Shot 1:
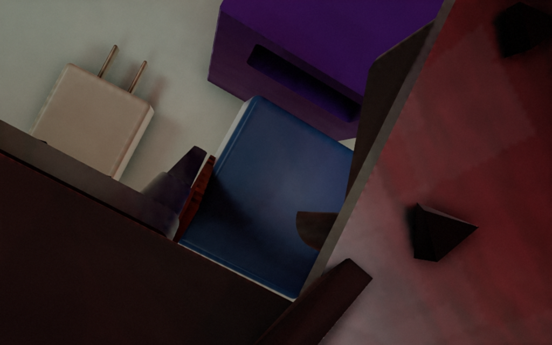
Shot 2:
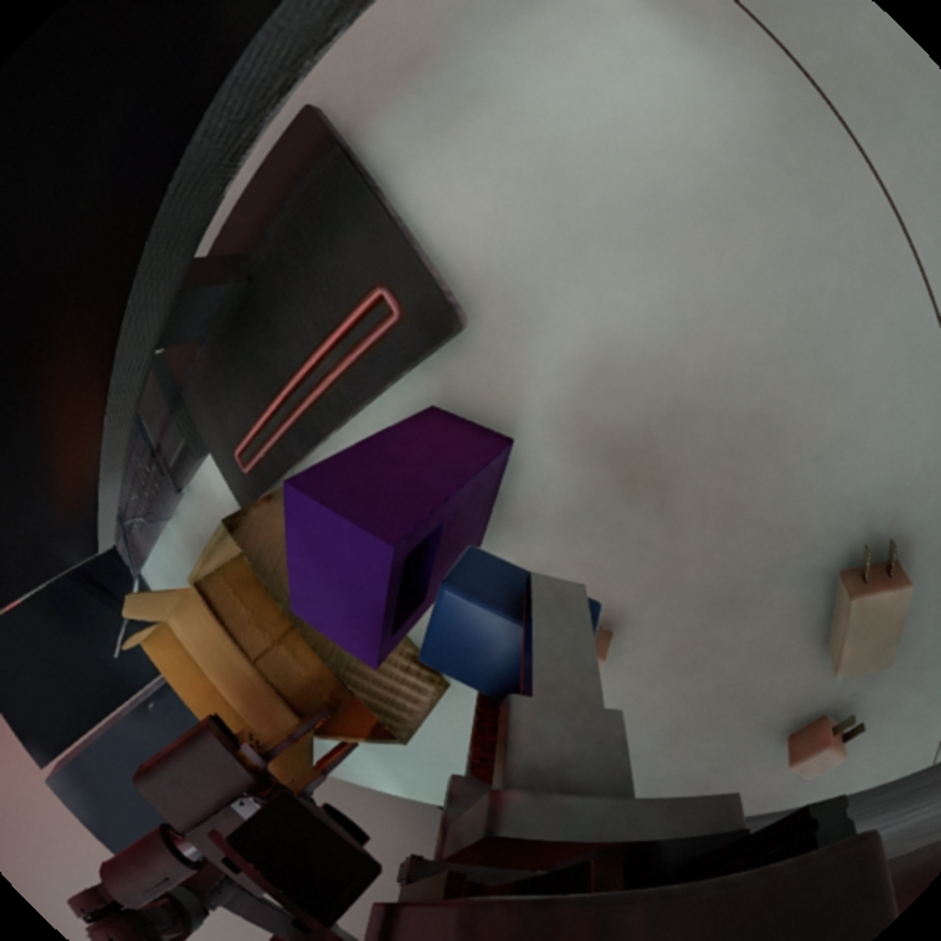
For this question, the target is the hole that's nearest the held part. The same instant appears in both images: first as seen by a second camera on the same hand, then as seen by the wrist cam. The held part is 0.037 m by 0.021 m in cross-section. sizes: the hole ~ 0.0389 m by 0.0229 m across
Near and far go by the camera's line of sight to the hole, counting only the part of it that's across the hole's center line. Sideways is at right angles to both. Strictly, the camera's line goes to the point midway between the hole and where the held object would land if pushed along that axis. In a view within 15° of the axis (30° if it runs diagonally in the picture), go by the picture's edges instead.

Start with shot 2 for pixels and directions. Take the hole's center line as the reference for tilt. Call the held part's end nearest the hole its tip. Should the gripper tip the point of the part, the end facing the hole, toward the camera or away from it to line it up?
Away from it

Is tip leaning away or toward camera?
toward

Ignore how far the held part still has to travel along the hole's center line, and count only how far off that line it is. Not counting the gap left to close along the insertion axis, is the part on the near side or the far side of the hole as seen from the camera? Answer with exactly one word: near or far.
near

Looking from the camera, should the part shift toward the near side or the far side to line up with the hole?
Far side

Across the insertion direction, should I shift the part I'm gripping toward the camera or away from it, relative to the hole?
I should shift it away from the camera.

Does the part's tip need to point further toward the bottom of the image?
No

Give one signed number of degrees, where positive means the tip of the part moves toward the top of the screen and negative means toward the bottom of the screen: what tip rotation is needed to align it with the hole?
2

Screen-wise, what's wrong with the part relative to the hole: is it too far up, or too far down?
It's too far down on the screen.

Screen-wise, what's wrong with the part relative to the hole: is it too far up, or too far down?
It's too far down on the screen.
